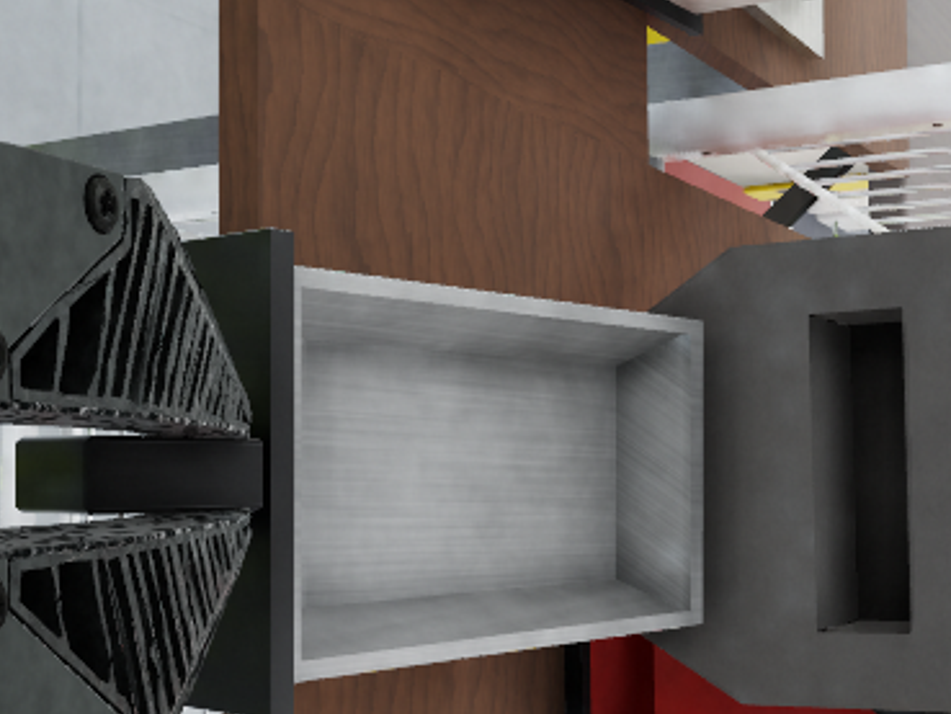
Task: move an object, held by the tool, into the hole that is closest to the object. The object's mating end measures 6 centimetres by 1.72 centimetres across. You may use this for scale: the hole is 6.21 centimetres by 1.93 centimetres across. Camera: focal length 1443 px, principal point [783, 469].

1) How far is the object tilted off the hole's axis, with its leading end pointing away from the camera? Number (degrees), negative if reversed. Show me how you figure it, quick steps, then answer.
Leading end at [669, 472]
50 mm back along its center line: [485, 473]
If it were straight, that would be at [532, 473]
The difference has a component of 50.0 px further from the camera
At about 4.94 px/mm, that's 50.0 / 4.94 = 10.1 mm
Its tail end leans asin(10.1 / 50) = 12° that way, so its leading end points nearer to the camera
So: -12
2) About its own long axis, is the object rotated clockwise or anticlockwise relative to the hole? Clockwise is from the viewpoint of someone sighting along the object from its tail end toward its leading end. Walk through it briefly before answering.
Across its leading end, its midline runs from [669, 621] to [670, 323]
Matched to the hole, that would run from [673, 621] to [666, 323]
So it's rolled about 2° clockwise
So: Clockwise
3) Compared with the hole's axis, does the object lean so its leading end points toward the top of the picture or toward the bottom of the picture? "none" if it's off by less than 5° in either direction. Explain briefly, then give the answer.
Leading end at [669, 472]
50 mm back along its center line: [485, 473]
If it were straight, that would be at [532, 473]
The difference has a component of 1.1 px toward the top of the picture
At about 5.85 px/mm, that's 1.1 / 5.85 = 0.2 mm
Its tail end leans asin(0.2 / 50) = 0° that way
So: none
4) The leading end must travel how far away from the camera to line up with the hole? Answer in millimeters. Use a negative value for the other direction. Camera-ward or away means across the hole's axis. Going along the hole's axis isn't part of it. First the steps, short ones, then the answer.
Leading end at [669, 472], hole at [859, 471]
Gap along the axis ≈ 3.8 mm
Pushed straight in, it lands at [678, 472]
Its miss has a component of 180.4 px further from the camera
Scale that way ≈ 4.62 px/mm
Offset = 180.4 / 4.62 = 39.0 mm
So: -39.0
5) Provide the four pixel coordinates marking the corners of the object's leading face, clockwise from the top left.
[637, 325], [703, 320], [703, 624], [637, 618]
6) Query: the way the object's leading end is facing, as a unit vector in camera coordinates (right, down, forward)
[0.57, 0.00, 0.82]
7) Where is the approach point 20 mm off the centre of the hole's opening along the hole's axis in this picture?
[820, 472]
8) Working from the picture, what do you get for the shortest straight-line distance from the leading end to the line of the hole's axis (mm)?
39.1 mm
